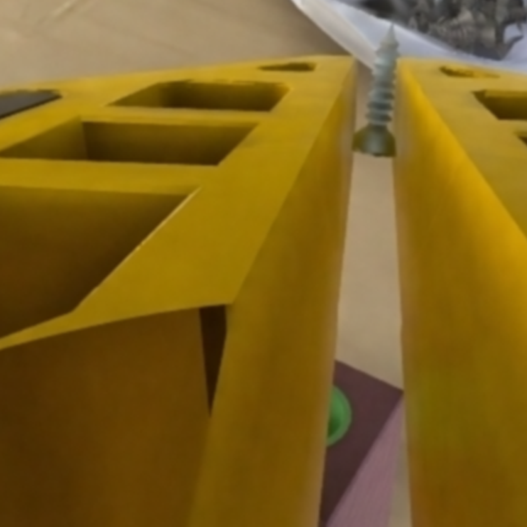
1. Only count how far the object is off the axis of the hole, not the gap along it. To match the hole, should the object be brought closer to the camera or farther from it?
Farther
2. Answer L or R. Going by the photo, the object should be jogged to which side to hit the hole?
L
